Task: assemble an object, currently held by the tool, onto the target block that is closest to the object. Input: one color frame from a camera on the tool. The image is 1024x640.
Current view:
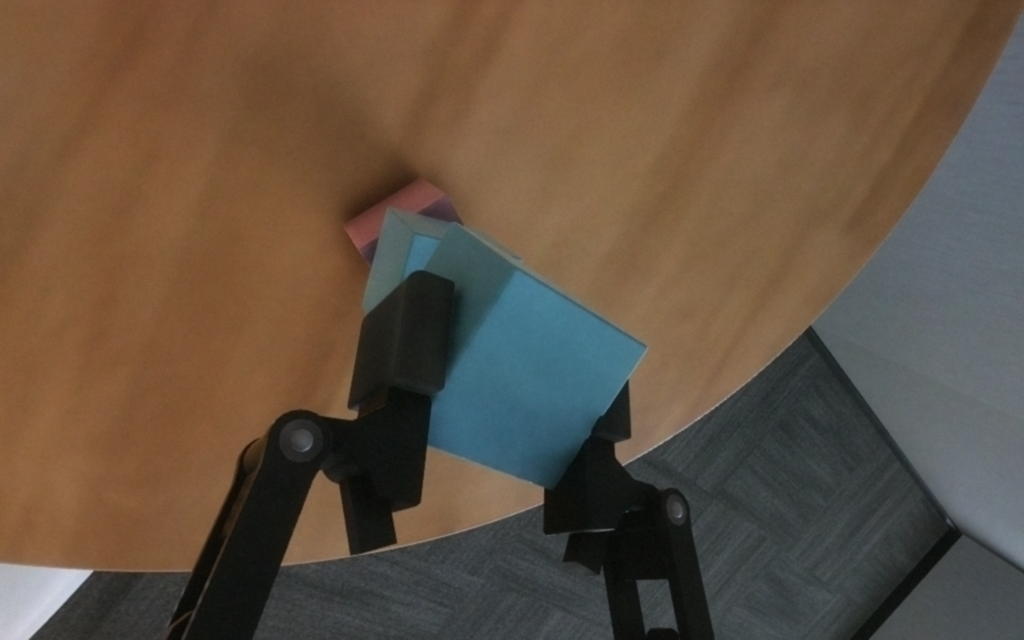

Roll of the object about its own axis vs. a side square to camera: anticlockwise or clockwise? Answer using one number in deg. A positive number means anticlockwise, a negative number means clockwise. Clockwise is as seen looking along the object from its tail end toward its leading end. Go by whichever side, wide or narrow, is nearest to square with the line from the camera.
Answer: 18

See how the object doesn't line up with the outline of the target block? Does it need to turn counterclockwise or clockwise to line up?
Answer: counterclockwise

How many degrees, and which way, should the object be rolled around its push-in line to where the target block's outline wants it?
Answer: 16° counterclockwise.

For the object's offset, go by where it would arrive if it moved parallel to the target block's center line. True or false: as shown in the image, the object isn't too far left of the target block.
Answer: False

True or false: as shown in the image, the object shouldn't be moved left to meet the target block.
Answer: True

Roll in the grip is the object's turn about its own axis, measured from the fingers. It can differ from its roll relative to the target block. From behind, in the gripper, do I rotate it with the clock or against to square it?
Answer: against

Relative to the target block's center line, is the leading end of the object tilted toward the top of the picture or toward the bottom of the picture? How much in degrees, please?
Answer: 1 deg down

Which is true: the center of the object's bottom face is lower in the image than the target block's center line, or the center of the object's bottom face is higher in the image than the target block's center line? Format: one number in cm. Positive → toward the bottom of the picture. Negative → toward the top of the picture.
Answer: -0.8

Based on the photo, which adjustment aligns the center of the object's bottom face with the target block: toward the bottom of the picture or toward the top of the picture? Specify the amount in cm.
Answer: 0.8 cm down

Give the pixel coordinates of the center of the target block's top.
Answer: [454, 302]

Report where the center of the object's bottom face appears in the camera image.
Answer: [473, 320]

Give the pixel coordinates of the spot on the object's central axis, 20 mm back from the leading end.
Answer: [511, 363]

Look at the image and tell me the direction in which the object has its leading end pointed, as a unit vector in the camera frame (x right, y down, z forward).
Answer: [-0.38, -0.36, 0.85]

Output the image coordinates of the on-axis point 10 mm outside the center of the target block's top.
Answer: [467, 317]

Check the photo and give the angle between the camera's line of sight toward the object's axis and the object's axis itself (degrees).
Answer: 29

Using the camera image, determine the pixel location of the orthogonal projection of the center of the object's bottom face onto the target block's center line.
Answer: [497, 351]

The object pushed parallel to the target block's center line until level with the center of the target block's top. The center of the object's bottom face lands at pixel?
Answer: [432, 275]
